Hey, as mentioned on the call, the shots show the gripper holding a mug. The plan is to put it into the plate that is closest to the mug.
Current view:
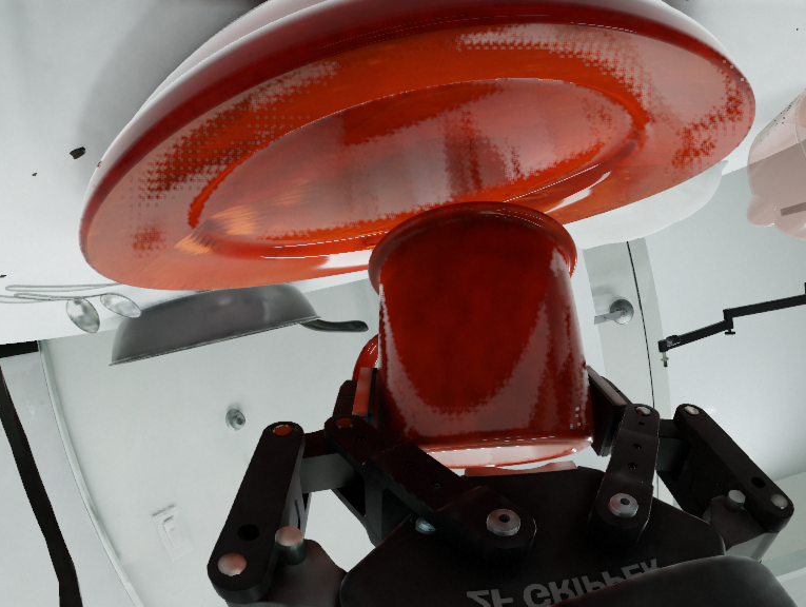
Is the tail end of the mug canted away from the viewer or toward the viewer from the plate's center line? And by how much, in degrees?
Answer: 31 degrees toward

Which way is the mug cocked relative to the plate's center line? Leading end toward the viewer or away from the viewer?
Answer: Away

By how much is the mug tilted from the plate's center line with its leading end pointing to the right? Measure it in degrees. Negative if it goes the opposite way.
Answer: 8

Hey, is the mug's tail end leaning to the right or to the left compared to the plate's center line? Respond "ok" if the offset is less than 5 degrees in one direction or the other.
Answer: Left

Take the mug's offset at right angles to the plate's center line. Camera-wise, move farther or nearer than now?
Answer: Nearer

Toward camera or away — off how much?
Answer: 13.9 mm away from the camera.
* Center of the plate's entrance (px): (408, 221)
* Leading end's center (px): (473, 270)
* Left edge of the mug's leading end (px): (372, 281)
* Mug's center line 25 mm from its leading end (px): (478, 322)
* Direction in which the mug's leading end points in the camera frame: [0.01, -0.88, 0.48]
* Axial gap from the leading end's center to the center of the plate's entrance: 25.5 mm
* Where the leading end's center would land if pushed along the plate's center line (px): (459, 215)
